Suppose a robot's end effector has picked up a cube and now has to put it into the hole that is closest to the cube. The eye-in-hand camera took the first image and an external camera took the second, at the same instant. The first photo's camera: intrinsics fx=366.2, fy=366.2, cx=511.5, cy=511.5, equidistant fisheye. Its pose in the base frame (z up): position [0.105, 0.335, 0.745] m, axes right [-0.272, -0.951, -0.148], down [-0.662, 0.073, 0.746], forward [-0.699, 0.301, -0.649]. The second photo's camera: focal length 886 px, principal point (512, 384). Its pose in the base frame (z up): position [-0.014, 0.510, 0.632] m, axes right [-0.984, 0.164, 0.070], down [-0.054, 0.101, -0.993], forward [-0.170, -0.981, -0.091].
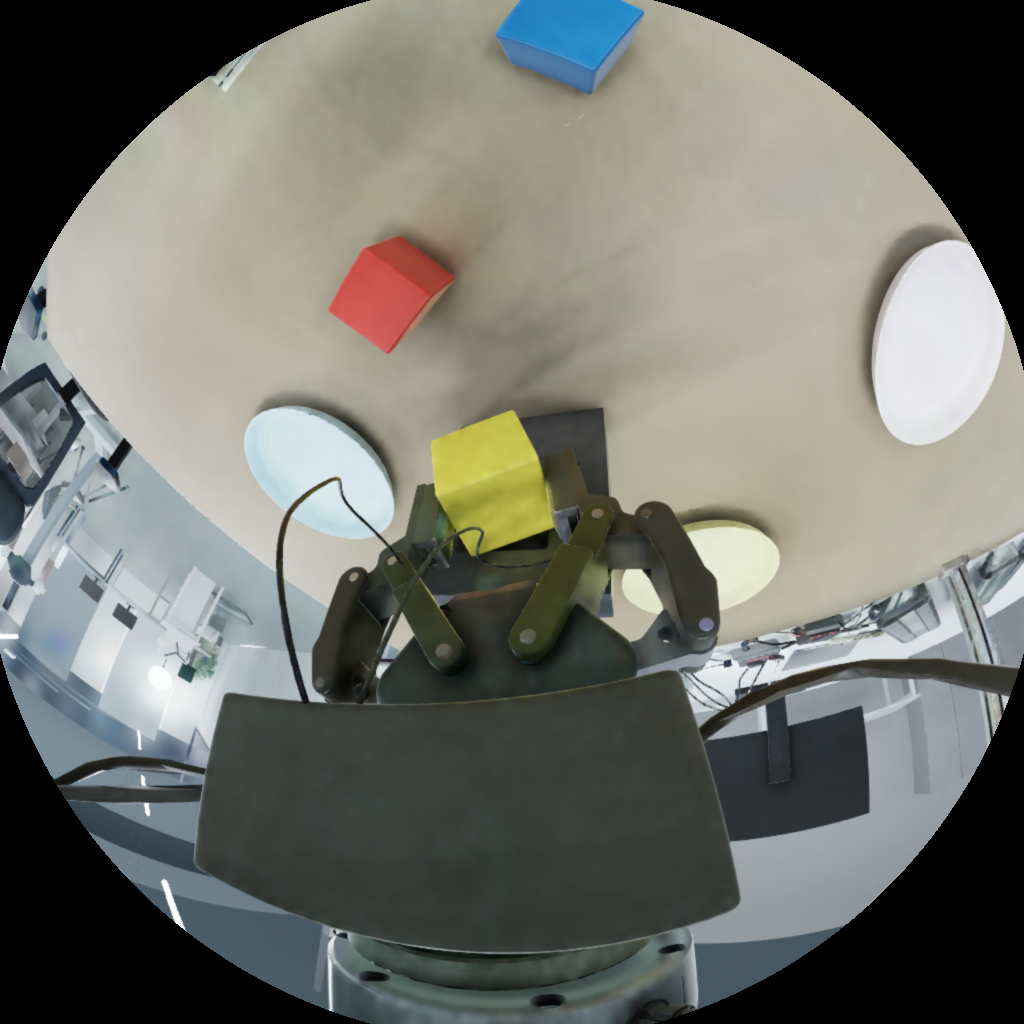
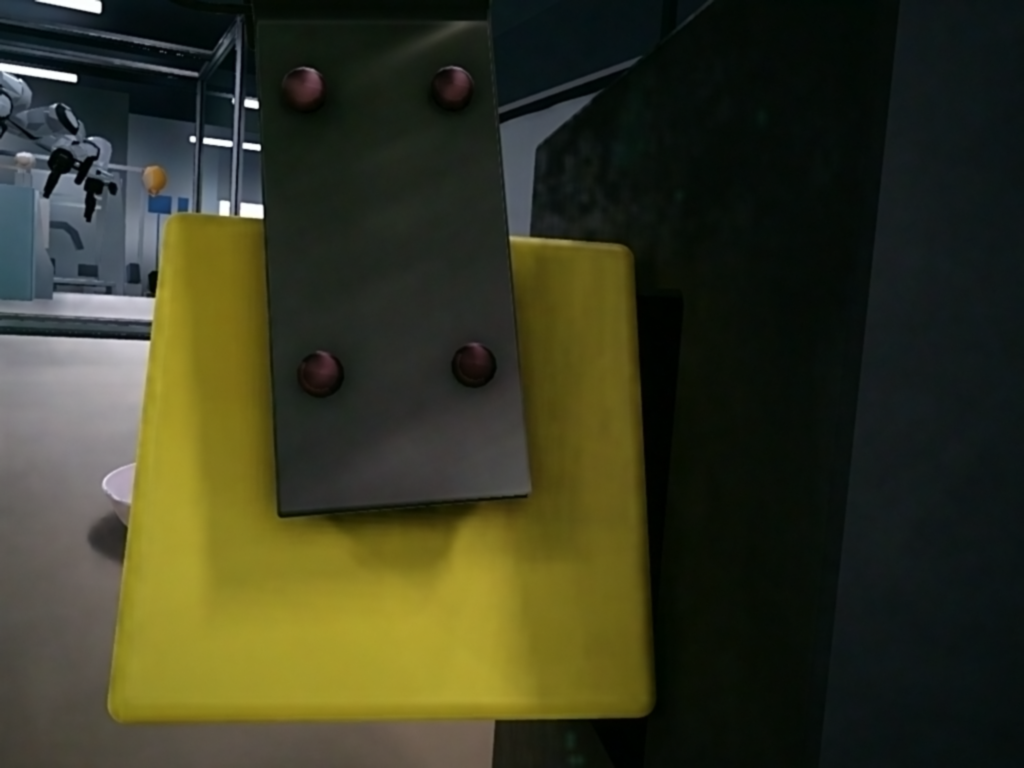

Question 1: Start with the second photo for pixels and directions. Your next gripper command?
Twist the cube 22.4° clockwise, as seen from its rear end. Then guide it straight in.
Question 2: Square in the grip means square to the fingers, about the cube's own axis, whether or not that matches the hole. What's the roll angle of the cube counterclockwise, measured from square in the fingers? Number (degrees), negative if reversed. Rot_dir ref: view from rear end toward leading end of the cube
9.5
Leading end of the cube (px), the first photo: (505, 513)
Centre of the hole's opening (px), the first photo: (506, 514)
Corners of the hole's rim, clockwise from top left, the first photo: (474, 486), (554, 478), (547, 548), (454, 552)
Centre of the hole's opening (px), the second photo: (592, 497)
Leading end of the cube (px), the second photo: (589, 499)
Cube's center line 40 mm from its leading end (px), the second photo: (264, 490)
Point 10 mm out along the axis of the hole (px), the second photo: (515, 494)
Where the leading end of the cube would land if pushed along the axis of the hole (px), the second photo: (593, 499)
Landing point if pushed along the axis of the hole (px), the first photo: (505, 513)
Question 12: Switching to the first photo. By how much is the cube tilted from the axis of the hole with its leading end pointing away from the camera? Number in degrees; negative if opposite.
-0.1
